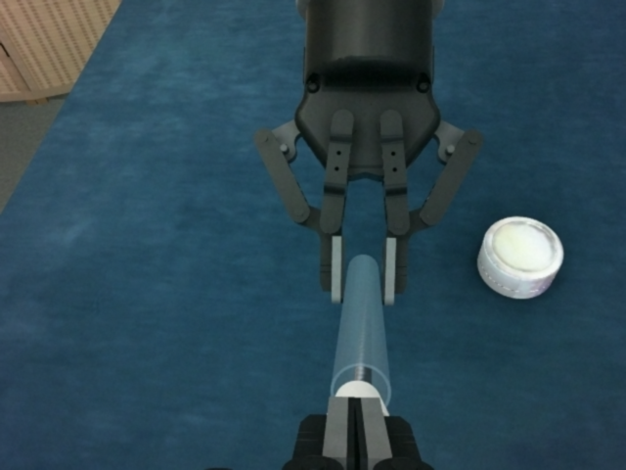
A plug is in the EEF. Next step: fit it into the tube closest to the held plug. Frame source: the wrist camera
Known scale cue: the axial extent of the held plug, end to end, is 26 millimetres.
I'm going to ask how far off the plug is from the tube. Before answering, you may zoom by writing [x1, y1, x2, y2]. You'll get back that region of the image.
[300, 310, 410, 420]
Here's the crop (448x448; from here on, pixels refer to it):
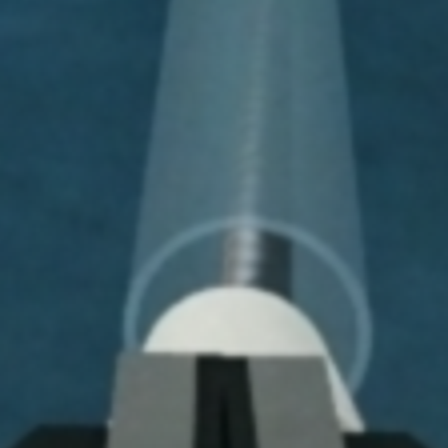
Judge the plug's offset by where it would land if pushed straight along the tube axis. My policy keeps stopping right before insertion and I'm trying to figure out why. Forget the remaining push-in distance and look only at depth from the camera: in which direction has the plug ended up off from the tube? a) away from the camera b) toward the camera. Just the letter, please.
b
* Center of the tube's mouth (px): [247, 336]
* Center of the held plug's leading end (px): [235, 378]
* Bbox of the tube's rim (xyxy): [138, 232, 355, 438]
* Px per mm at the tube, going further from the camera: 11.1
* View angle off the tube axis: 25°
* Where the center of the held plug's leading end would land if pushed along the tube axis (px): [236, 301]
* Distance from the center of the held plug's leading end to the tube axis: 3.2 mm
